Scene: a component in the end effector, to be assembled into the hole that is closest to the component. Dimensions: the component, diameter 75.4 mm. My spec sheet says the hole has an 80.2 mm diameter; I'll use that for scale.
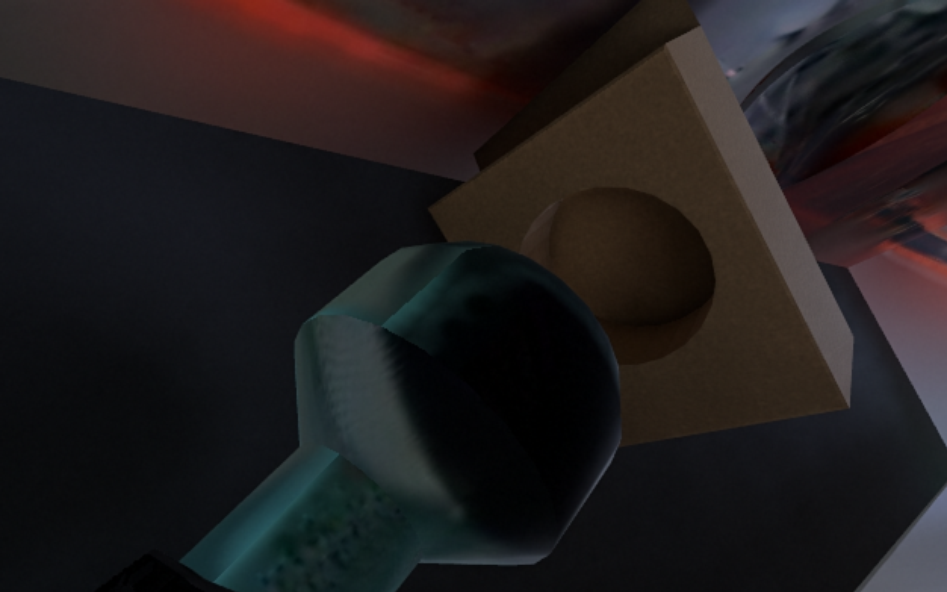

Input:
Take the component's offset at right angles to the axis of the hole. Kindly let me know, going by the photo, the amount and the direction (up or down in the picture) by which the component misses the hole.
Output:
Up, 29.2 mm
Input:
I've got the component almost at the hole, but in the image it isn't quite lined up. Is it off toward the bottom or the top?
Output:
top
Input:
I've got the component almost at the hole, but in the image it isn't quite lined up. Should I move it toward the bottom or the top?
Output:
bottom
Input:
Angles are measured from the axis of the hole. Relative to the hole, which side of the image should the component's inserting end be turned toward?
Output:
Left
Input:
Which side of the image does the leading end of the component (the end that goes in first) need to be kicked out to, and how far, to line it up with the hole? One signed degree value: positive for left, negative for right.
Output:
6°
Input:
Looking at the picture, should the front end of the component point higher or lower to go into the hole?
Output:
lower
